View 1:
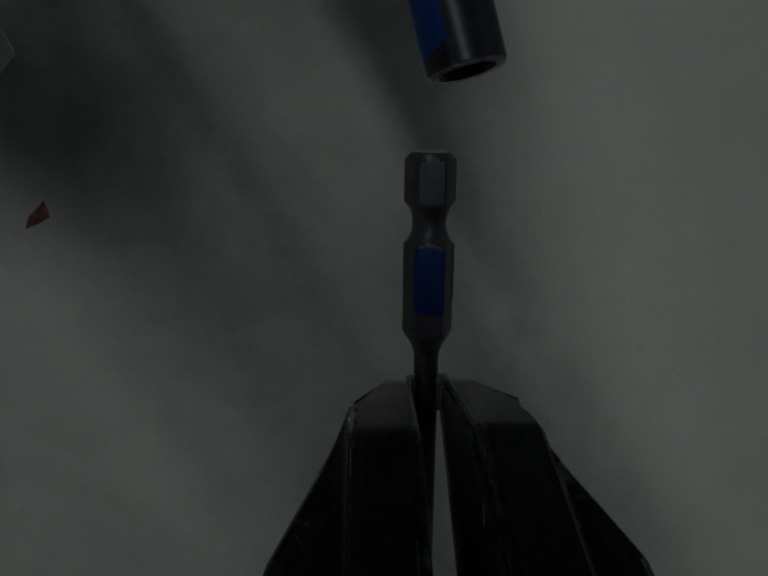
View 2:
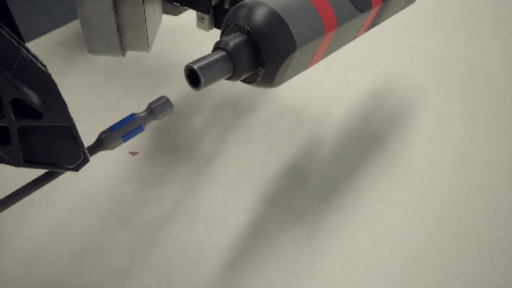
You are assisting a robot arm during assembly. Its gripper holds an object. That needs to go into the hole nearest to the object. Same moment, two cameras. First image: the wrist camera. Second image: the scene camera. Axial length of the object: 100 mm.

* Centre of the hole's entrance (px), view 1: [467, 71]
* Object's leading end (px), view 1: [430, 151]
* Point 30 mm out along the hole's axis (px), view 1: [522, 305]
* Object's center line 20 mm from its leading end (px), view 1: [427, 293]
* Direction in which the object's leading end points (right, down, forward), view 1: [0.01, -0.96, -0.27]
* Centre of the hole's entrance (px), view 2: [193, 78]
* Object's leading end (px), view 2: [170, 102]
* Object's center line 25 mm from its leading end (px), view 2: [107, 140]
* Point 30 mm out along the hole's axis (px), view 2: [116, 115]
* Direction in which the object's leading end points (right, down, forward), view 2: [0.78, -0.55, 0.29]
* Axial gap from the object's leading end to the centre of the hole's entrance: 8 mm
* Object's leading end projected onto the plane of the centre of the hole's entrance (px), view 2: [186, 93]
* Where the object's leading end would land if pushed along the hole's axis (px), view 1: [417, 95]
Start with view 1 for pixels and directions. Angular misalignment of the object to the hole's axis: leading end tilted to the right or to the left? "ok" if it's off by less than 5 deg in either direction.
Right
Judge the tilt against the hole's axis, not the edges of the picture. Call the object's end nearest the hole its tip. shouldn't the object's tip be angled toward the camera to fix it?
no
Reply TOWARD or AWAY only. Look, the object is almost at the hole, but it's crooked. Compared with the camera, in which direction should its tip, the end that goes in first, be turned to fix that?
AWAY
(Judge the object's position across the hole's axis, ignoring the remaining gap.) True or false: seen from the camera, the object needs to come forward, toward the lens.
True
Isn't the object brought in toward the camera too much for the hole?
No
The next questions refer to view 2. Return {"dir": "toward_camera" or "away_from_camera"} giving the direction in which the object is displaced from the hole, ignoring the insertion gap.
{"dir": "away_from_camera"}
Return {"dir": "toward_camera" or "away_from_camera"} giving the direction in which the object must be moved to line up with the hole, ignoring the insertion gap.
{"dir": "toward_camera"}
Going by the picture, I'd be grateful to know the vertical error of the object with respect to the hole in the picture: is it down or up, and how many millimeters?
Down, 4 mm
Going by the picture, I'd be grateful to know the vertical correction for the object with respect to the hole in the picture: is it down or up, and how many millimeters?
Up, 4 mm
